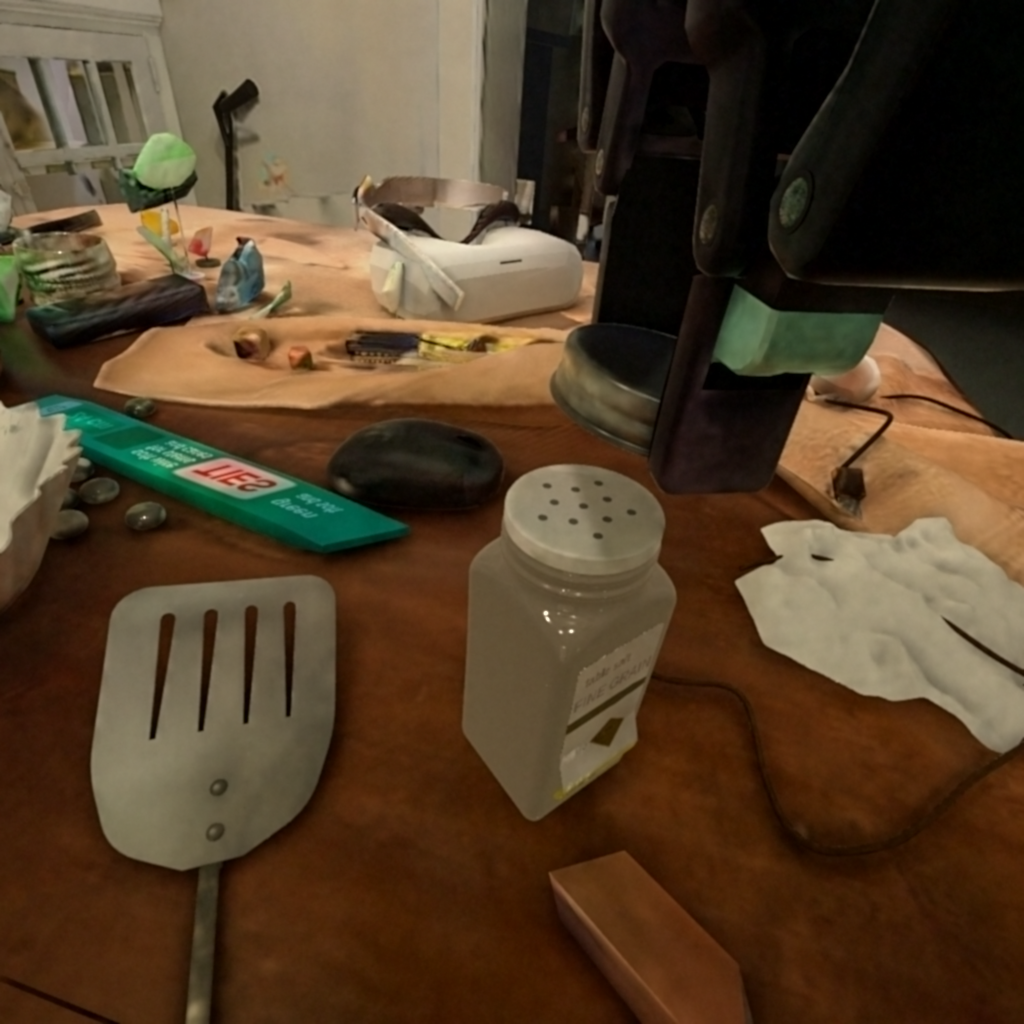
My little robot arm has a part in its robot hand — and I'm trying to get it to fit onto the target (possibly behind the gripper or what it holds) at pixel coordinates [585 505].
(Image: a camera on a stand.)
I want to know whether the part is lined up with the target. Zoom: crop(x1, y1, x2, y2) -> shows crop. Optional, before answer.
crop(320, 300, 790, 770)
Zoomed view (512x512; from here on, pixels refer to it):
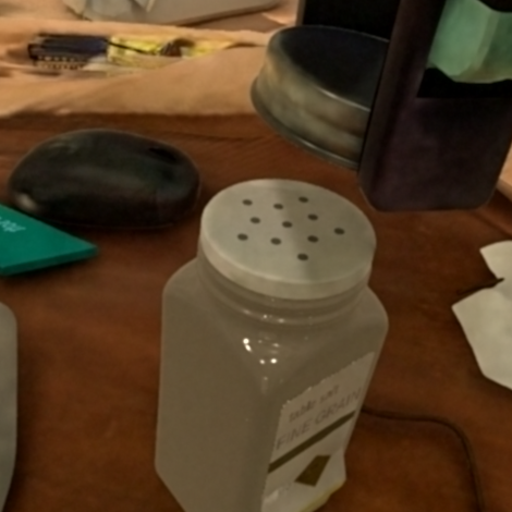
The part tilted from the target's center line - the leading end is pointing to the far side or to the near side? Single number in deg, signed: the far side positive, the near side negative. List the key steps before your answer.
Leading end at [358, 122]
10 mm back along its center line: [377, 75]
If it were straight, that would be at [369, 74]
The difference has a component of 1.0 px to the far side
At about 2.01 px/mm, that's 1.0 / 2.01 = 0.5 mm
Its tail end leans asin(0.5 / 10) = 3° that way, so its leading end points to the near side
Answer: -3
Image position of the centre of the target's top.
[288, 223]
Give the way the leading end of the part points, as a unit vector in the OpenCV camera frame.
[-0.23, 0.79, 0.57]
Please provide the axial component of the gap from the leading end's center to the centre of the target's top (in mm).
27.0 mm
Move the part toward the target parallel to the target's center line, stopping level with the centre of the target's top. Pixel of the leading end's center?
[333, 231]
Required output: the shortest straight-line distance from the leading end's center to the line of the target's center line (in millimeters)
9.9 mm
